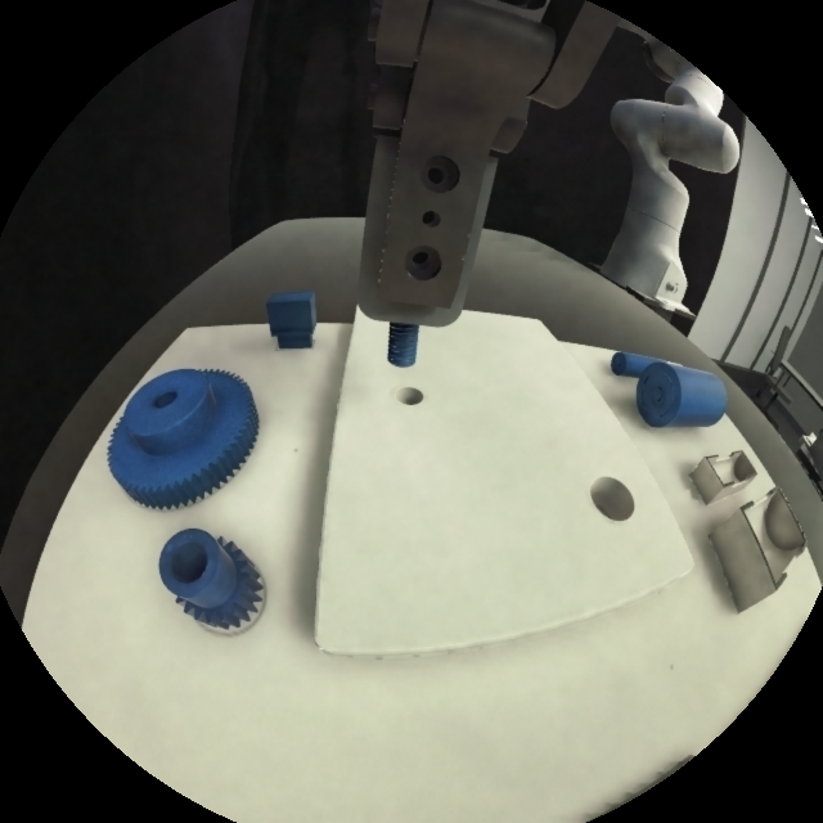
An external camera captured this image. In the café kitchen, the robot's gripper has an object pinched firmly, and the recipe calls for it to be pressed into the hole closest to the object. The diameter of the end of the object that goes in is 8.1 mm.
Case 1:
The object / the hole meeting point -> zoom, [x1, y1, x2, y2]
[320, 300, 490, 470]
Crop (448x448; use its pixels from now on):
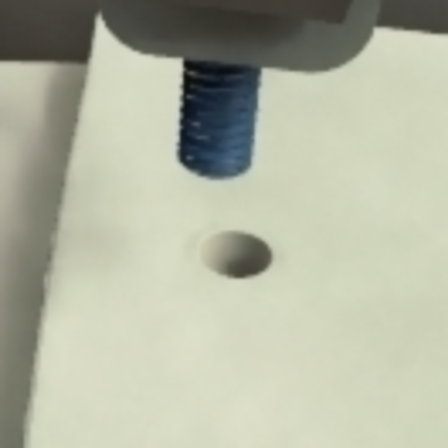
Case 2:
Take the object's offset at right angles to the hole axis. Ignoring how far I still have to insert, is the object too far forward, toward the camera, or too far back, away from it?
It's too far forward.
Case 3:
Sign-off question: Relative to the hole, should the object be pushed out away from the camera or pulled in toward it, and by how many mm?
Out away from the camera, 7 mm
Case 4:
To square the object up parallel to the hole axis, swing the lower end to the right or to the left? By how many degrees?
0°
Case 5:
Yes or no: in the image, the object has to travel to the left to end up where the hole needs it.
No
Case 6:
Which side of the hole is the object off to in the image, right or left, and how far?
Left, 3 mm
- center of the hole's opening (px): [235, 252]
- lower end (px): [214, 161]
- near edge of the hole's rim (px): [233, 276]
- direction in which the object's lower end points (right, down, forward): [-0.09, 0.75, 0.66]
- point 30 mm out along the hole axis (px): [262, 30]
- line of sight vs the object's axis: 58°
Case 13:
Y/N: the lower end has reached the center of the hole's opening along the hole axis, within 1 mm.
no
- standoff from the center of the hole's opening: 18 mm
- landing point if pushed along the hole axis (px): [202, 287]
